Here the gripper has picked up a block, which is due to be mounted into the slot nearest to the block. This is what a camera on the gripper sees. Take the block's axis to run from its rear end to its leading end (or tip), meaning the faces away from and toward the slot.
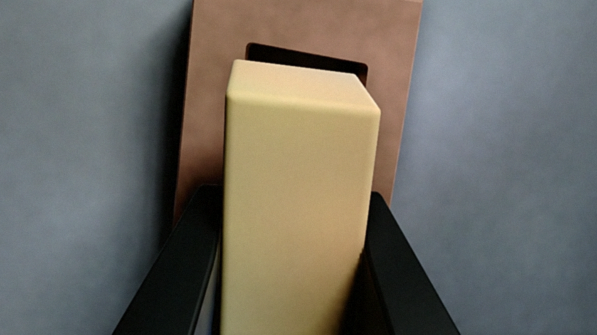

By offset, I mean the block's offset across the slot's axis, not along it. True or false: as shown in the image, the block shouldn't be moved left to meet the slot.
True
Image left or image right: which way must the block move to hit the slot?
Image right
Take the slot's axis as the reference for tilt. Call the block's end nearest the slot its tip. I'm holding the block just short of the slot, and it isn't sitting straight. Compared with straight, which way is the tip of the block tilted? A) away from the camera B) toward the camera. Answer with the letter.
B
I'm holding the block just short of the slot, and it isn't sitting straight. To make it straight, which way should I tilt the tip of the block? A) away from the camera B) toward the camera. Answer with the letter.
A
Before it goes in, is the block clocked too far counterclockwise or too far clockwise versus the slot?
counterclockwise
